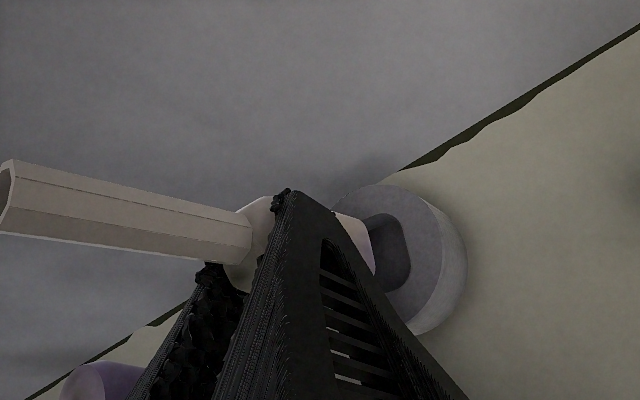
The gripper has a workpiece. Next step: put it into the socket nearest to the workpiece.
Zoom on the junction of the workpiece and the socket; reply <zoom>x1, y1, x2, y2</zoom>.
<zoom>120, 40, 480, 400</zoom>
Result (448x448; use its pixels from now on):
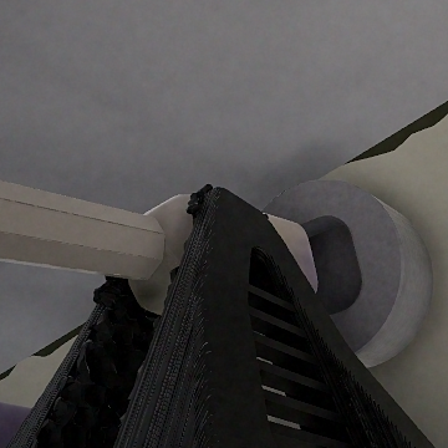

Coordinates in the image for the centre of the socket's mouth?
(311, 269)

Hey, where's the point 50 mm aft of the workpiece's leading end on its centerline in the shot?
(109, 241)

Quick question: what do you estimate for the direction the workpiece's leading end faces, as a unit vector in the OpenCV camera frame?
[0.65, 0.21, 0.73]

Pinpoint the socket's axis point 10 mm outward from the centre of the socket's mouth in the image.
(290, 261)

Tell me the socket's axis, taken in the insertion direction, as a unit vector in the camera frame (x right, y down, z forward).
[0.56, 0.25, 0.79]

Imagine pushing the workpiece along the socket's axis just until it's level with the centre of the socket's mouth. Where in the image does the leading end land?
(287, 275)

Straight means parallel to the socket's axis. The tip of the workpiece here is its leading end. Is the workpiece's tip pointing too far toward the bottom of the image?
No

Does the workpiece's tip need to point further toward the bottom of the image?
Yes

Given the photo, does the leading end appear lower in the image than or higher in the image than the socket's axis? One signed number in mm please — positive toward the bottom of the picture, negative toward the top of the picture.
3.3

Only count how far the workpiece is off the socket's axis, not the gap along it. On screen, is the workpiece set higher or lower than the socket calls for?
lower

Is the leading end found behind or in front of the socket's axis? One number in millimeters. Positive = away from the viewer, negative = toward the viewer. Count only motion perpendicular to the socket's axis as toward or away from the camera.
5.9

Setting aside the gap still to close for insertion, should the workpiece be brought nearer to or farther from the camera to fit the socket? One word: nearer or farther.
nearer

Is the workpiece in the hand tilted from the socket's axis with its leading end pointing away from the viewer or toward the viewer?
Toward

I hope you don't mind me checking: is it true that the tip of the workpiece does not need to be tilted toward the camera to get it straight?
Yes
